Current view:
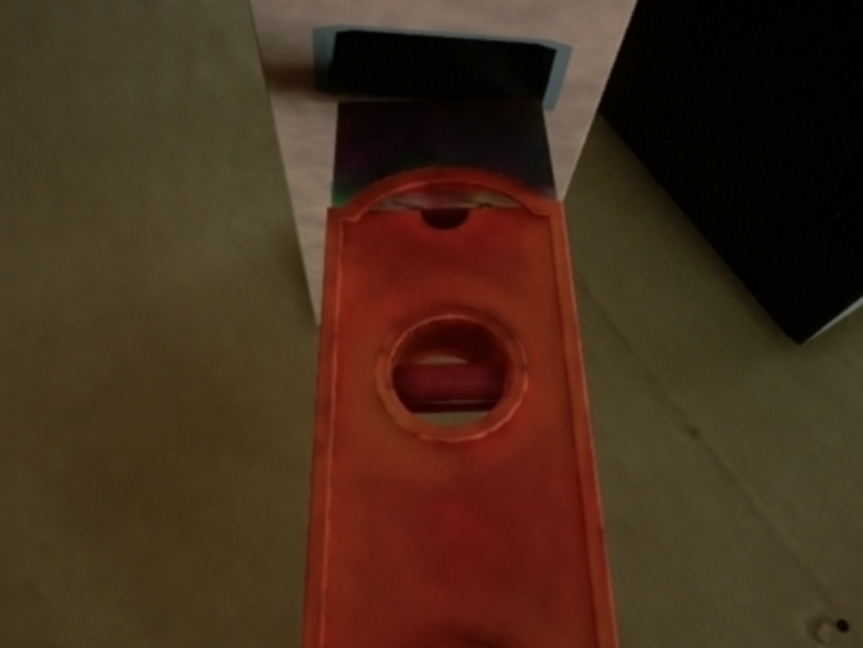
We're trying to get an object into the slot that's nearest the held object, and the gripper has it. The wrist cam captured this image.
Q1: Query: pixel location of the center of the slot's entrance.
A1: (437, 69)
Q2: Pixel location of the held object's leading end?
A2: (438, 109)
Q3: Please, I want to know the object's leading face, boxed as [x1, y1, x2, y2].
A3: [338, 93, 540, 124]
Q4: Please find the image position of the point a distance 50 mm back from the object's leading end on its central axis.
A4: (445, 326)
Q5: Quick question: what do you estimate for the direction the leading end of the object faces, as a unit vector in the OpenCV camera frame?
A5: [-0.01, -0.84, 0.55]
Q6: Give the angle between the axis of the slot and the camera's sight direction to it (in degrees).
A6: 53.1 degrees
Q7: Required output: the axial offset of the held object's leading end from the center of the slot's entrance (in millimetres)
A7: 4.8 mm
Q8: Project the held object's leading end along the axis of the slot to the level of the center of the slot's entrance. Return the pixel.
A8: (439, 89)
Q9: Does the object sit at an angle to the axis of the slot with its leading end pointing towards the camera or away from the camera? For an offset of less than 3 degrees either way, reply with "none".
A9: away
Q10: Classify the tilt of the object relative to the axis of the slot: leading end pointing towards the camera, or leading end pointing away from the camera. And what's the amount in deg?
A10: away, 9.5 degrees
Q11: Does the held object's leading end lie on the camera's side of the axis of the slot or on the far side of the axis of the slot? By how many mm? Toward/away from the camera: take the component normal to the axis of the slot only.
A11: far side, 6.4 mm
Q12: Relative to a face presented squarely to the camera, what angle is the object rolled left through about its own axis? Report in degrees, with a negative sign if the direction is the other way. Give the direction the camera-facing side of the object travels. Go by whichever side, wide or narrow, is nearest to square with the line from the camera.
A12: -2.7
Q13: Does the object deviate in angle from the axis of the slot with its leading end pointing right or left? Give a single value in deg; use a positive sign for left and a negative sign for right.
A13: 4.5
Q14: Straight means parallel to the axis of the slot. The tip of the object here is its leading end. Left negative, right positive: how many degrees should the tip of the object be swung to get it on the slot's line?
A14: 4.5°
